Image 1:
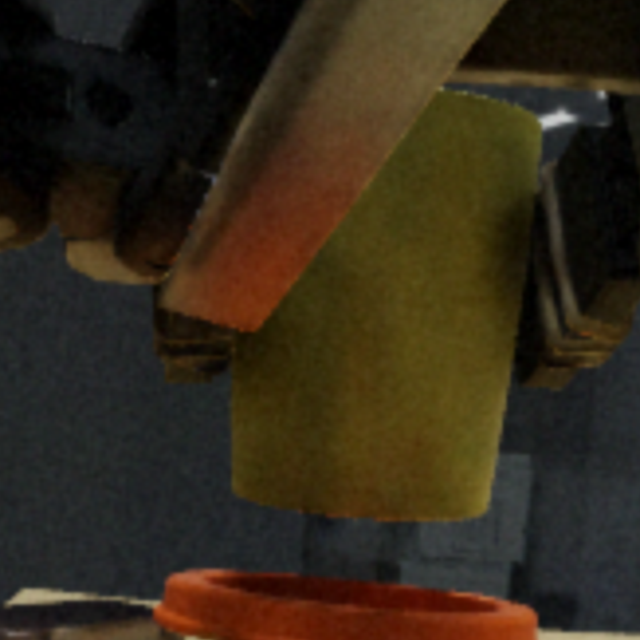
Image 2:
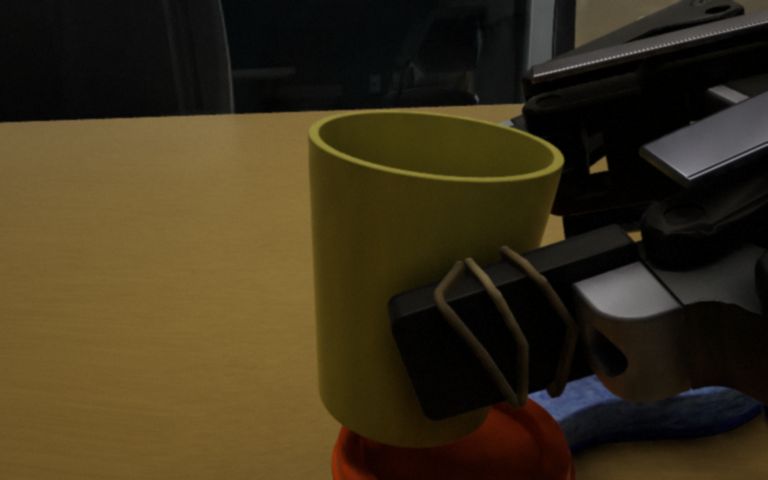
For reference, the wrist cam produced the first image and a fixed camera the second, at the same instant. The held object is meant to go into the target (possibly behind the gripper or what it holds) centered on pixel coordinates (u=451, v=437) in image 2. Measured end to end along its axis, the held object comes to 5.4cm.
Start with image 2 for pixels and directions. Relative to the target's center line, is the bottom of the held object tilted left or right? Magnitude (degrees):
left, 6 degrees

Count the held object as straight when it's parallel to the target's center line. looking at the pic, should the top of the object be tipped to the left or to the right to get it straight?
left

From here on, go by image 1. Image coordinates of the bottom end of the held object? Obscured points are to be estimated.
(359, 502)

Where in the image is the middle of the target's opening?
(353, 593)

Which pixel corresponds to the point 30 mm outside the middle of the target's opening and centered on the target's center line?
(373, 366)

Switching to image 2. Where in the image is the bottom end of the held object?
(404, 390)

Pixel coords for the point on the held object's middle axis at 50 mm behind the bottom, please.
(432, 160)

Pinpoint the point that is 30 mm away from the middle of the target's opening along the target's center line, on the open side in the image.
(454, 314)

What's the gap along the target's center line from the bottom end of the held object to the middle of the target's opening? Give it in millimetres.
11.9 mm

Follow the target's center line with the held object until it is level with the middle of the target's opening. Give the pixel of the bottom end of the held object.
(405, 437)

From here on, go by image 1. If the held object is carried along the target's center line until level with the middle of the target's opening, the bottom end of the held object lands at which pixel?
(351, 587)
